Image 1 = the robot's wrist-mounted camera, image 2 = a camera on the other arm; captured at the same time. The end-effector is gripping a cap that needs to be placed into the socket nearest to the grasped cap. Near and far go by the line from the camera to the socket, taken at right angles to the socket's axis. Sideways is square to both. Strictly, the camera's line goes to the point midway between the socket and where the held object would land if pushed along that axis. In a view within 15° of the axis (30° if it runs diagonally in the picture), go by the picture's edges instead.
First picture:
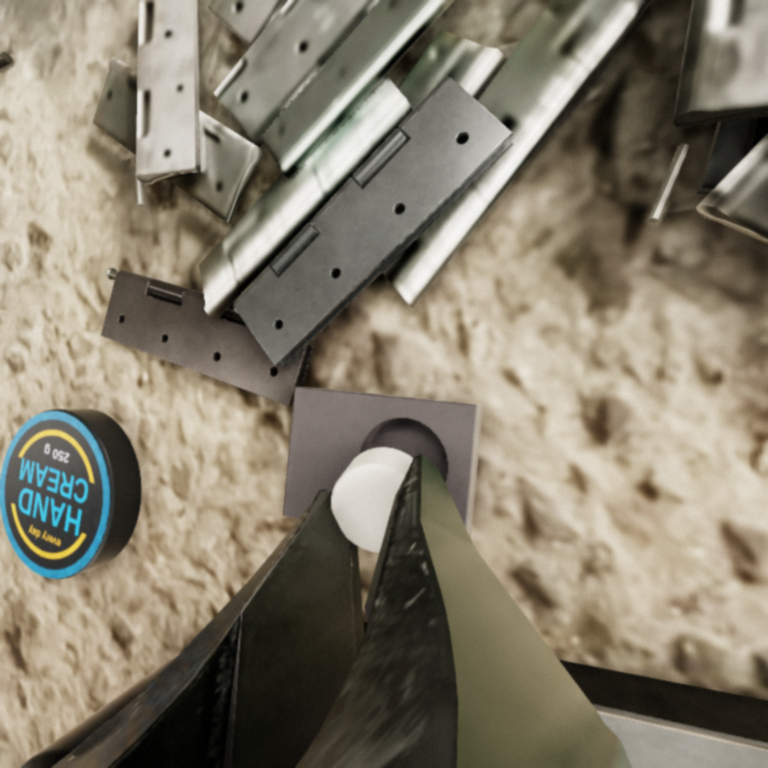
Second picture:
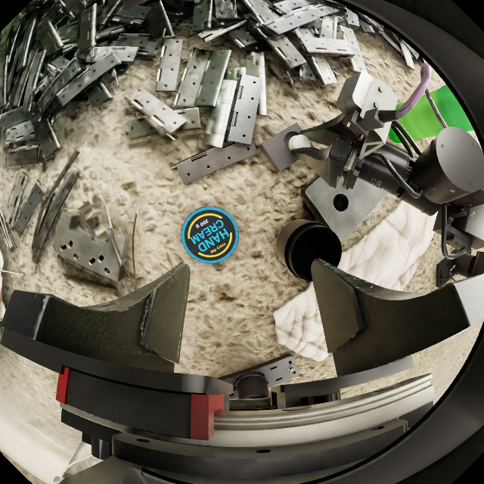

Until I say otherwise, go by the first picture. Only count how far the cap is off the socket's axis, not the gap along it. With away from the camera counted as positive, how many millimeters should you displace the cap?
-6.8 mm
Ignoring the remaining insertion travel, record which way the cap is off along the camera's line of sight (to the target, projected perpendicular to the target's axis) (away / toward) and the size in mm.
Away, 6.8 mm
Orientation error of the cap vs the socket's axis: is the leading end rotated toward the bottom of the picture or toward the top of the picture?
up
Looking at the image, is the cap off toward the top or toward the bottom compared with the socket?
It's off toward the bottom of the image.
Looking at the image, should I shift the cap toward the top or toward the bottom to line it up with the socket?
Shift it toward the top of the image.
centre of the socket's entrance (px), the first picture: (401, 464)
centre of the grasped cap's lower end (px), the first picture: (387, 487)
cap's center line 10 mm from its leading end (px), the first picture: (380, 502)
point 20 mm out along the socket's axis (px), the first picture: (382, 474)
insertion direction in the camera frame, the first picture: [0.33, 0.04, 0.94]
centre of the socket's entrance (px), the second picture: (294, 141)
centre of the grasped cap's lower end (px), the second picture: (296, 145)
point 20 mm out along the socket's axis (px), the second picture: (298, 138)
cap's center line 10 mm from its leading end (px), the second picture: (300, 144)
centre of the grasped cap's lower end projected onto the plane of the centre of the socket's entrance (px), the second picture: (295, 146)
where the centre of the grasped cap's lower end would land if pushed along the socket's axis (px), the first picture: (392, 484)
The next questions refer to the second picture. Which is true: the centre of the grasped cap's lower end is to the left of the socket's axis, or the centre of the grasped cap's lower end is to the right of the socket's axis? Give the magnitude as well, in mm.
right, 2.2 mm
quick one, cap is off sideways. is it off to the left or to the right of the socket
to the right
